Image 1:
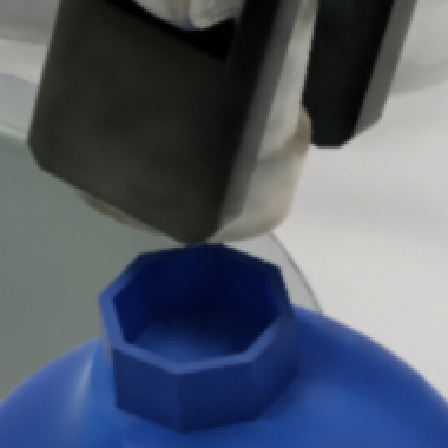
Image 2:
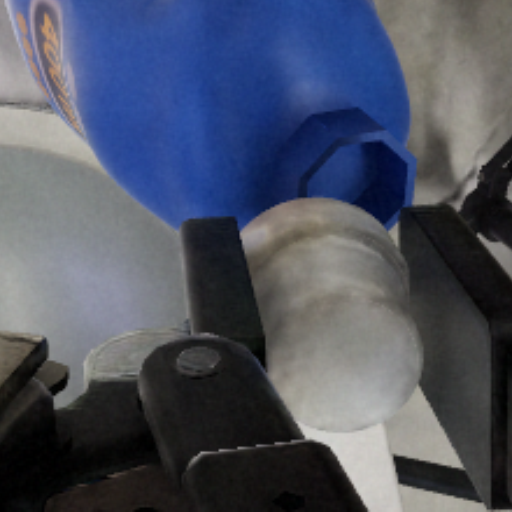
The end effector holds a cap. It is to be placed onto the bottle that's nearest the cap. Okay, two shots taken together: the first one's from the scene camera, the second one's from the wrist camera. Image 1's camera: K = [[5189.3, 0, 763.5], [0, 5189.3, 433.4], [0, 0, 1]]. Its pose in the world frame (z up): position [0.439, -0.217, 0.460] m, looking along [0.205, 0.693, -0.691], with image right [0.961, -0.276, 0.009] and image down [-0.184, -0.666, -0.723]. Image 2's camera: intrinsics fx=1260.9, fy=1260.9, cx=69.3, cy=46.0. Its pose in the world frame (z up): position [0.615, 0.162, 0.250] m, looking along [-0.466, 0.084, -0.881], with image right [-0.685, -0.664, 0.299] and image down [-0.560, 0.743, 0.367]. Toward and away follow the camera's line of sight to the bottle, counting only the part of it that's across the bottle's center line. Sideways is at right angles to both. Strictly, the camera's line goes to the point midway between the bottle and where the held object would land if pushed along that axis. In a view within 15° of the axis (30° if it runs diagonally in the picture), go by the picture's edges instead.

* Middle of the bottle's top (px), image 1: [195, 306]
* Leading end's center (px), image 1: [171, 179]
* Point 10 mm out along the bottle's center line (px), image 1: [188, 230]
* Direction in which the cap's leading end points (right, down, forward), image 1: [-0.28, 0.82, 0.50]
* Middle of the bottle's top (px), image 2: [357, 193]
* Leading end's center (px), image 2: [311, 279]
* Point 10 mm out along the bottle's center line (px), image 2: [395, 228]
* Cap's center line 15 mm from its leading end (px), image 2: [330, 331]
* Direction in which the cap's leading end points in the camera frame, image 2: [0.02, -0.25, 0.97]
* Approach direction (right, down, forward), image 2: [-0.30, -0.37, 0.88]
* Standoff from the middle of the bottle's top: 6 mm
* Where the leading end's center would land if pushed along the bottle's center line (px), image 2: [292, 258]
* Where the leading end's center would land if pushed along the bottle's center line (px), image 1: [175, 221]
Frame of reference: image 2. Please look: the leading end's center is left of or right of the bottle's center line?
Left
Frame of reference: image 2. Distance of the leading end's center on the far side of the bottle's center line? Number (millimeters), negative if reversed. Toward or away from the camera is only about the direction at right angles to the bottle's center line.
0
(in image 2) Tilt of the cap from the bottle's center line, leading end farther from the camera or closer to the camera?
Farther
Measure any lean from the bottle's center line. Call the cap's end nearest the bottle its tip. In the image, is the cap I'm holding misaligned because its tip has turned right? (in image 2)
Yes
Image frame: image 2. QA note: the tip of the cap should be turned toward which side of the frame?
Left
